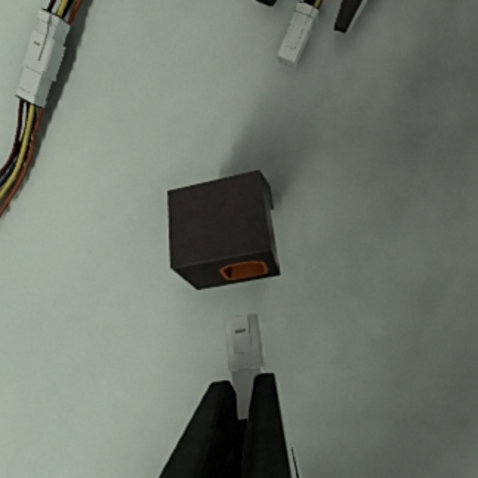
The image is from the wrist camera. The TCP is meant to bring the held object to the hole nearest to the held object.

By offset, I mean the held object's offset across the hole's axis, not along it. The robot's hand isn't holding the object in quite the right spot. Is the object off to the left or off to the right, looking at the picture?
It's off to the left.
